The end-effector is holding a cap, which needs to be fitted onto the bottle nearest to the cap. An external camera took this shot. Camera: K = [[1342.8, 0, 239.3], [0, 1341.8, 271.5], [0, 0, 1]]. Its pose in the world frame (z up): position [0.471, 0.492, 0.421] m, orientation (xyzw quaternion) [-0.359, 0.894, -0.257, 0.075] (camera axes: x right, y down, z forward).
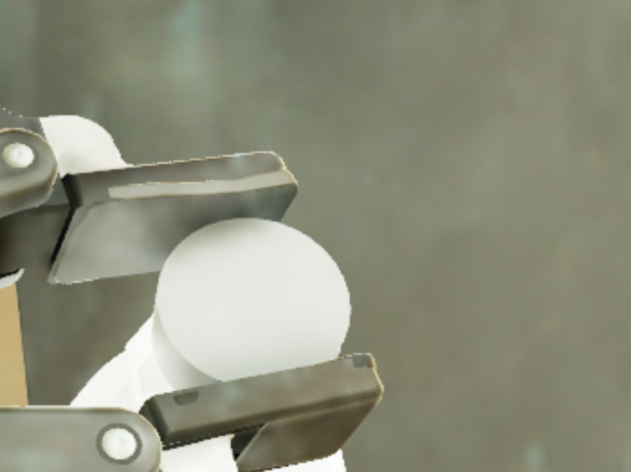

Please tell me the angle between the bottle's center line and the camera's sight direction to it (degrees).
27°
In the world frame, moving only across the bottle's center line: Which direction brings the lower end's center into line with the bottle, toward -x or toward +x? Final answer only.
+x
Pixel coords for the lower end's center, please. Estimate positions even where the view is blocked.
[244, 337]
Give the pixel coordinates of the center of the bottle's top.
[201, 362]
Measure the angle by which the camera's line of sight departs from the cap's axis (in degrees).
29°
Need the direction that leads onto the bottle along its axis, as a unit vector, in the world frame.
[0.00, 0.00, -1.00]
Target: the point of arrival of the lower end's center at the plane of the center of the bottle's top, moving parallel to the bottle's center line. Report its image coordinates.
[243, 344]
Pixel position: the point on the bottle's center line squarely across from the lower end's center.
[201, 356]
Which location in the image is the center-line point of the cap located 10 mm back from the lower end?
[252, 306]
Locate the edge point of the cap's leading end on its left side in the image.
[151, 325]
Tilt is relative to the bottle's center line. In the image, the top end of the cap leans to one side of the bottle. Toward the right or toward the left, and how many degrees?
Toward the right, 4°
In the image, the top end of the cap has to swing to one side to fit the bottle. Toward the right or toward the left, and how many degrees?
Toward the left, 4°
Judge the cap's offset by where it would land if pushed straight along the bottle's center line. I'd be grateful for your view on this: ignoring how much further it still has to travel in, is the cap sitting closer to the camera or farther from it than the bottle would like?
farther
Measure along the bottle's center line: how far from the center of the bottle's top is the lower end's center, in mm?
2.4 mm
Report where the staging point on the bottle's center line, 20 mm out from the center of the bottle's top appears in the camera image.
[204, 300]
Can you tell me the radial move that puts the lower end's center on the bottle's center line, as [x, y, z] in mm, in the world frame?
[2.5, 7.2, 0.0]
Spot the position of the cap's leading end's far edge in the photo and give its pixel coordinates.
[250, 258]
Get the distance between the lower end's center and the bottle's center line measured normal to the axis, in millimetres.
7.6 mm
